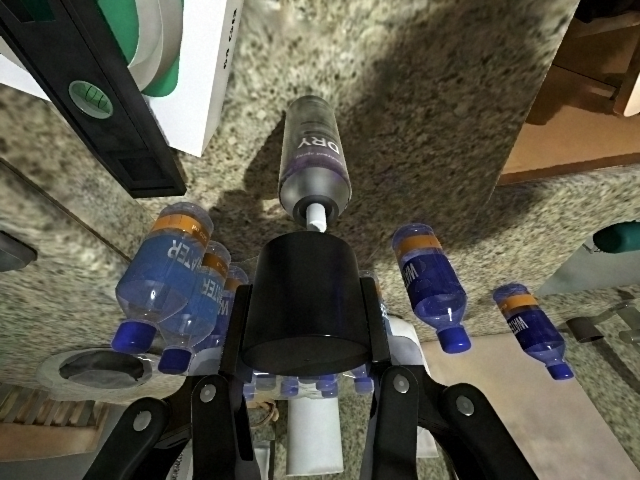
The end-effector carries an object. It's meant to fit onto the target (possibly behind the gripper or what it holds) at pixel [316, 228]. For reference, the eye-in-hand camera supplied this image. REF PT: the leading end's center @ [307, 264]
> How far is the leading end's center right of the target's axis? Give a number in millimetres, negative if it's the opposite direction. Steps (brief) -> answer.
Leading end at [307, 264], target at [316, 228]
Gap along the axis ≈ 27.4 mm
Pushed straight on, it lands at [306, 227]
Its miss has a component of 9.9 px left
Scale that way ≈ 1.66 px/mm
Offset = 9.9 / 1.66 = 6.0 mm
Answer: -6.0

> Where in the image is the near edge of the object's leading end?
[305, 230]

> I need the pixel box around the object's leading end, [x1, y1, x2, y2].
[257, 230, 356, 290]

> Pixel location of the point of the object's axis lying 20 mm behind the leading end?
[307, 299]

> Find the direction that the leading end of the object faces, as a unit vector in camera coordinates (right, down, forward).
[-0.04, -0.74, 0.67]

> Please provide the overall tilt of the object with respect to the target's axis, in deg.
1
